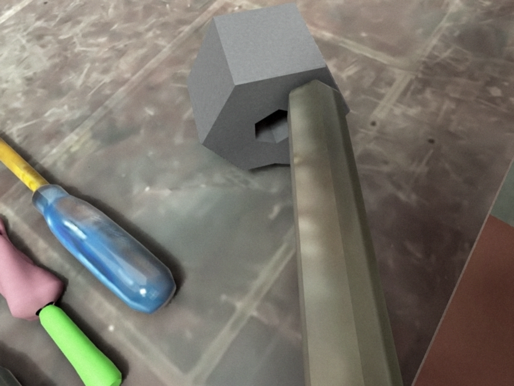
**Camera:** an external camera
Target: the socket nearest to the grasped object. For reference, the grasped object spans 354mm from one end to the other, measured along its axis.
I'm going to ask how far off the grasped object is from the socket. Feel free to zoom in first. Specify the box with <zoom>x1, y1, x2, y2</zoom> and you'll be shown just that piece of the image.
<zoom>214, 0, 514, 300</zoom>
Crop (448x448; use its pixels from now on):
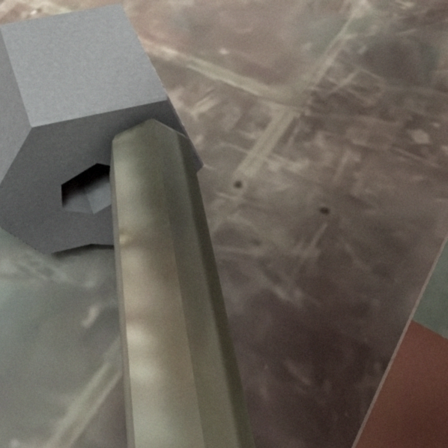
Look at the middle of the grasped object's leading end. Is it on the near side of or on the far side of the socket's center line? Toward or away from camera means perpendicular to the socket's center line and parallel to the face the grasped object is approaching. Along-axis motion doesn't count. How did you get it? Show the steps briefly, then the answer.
Leading end at (146, 150), socket at (95, 190)
Gap along the axis ≈ 3.2 mm
Pushed straight in, it lands at (142, 141)
Its miss has a component of 25.0 px to the near side
Scale that way ≈ 2.21 px/mm
Offset = 25.0 / 2.21 = 11.3 mm
So: Near side
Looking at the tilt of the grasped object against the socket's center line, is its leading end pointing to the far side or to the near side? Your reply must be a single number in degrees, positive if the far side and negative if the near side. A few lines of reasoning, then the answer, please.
If it were straight, the grasped object would be seen about 52° from end-on
It's seen about 40° from end-on
Its rear end leans 52 - 40 = 12° to the near side, so its leading end points to the far side
So: +12
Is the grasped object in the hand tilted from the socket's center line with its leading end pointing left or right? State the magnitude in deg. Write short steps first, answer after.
Leading end at (146, 150)
50 mm back along its center line: (169, 312)
If it were straight, that would be at (223, 319)
The difference has a component of 48.3 px left
At about 4.87 px/mm, that's 48.3 / 4.87 = 9.9 mm
Its rear end leans asin(9.9 / 50) = 11° that way, so its leading end points right
So: 11 deg right
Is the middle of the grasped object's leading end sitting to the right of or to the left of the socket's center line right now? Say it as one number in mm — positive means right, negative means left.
+17.1
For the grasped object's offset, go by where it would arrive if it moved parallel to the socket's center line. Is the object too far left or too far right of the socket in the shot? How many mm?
Right, 17.1 mm
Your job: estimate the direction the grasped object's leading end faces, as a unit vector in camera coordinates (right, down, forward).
[0.01, -0.82, 0.57]
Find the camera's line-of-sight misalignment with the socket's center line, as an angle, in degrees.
54
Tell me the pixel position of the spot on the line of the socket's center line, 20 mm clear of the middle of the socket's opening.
(115, 246)
